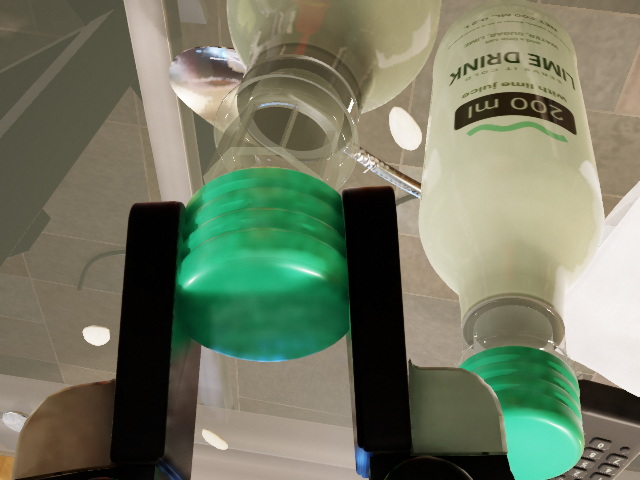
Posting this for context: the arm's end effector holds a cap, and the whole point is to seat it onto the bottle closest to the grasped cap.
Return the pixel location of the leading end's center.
(269, 225)

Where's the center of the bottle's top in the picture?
(265, 197)

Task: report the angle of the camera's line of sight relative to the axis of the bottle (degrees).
41 degrees

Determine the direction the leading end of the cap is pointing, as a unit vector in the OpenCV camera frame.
[-0.02, -0.76, 0.65]

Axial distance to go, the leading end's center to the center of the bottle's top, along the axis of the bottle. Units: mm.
6.4 mm

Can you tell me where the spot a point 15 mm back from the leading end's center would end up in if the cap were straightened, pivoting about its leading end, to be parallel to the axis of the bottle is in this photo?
(245, 296)

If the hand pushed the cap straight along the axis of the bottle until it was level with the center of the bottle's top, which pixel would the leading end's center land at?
(278, 199)

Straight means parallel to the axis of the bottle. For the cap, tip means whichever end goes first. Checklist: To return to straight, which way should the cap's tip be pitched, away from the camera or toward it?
The tip should be pitched 4° away from the camera.

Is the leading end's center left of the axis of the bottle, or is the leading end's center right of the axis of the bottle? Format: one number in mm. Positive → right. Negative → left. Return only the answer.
1.9

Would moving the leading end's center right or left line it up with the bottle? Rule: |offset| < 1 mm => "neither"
Left

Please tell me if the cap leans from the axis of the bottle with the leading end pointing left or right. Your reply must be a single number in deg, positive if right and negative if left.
-12

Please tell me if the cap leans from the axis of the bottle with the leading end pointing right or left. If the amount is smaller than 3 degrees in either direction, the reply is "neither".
Left

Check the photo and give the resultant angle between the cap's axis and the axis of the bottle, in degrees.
13 degrees
